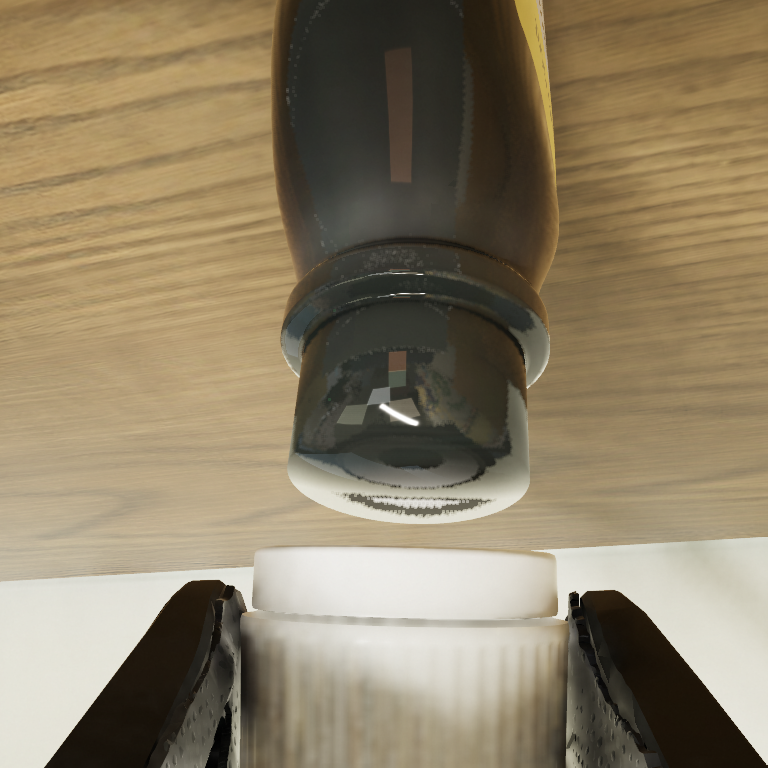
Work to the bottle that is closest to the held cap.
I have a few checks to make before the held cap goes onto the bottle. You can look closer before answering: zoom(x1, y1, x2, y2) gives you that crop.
zoom(190, 308, 650, 768)
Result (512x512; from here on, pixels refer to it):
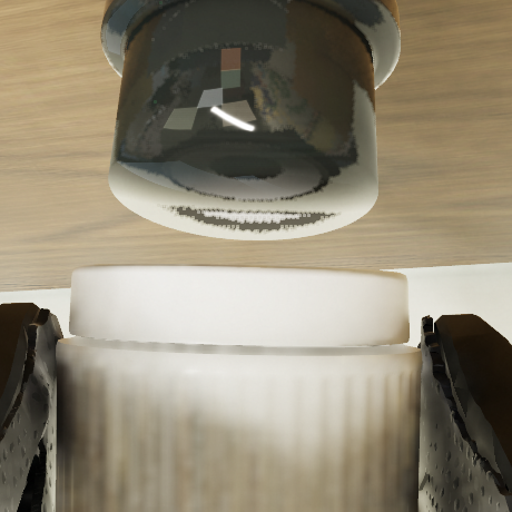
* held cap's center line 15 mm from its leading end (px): (236, 453)
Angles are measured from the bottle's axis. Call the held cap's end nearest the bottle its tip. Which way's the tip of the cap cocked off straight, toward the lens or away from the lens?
Toward
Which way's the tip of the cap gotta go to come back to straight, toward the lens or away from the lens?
Away
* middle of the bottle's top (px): (242, 192)
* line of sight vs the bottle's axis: 66°
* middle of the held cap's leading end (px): (239, 270)
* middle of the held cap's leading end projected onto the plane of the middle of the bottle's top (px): (242, 200)
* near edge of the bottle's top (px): (245, 129)
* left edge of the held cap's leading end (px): (74, 266)
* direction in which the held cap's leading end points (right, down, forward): [0.02, -0.97, 0.24]
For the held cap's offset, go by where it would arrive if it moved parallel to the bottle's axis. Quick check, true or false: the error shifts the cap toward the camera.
False
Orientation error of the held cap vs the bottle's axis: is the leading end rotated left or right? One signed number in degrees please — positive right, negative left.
-2
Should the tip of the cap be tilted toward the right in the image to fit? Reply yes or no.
yes
